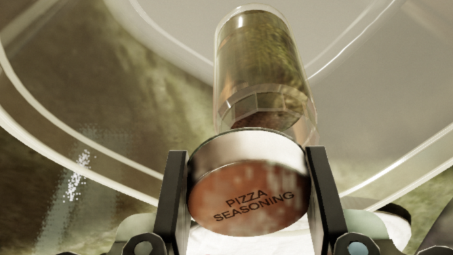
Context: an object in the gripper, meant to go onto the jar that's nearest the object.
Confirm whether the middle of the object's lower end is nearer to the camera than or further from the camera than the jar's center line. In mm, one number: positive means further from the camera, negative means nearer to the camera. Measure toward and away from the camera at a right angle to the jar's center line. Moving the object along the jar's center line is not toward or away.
4.2
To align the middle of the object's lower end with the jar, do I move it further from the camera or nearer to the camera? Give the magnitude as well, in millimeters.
Nearer, 4.2 mm
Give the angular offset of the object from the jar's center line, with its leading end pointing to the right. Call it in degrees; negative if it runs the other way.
-1
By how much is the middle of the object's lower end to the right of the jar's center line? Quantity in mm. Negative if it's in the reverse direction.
-9.0
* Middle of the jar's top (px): (268, 147)
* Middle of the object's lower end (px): (246, 170)
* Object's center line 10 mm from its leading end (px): (249, 192)
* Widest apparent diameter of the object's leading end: 123 px
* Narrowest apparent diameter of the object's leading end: 81 px
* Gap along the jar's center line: 6.7 mm
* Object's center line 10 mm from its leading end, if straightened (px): (248, 192)
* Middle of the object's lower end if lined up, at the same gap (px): (270, 160)
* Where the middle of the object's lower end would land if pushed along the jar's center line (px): (245, 157)
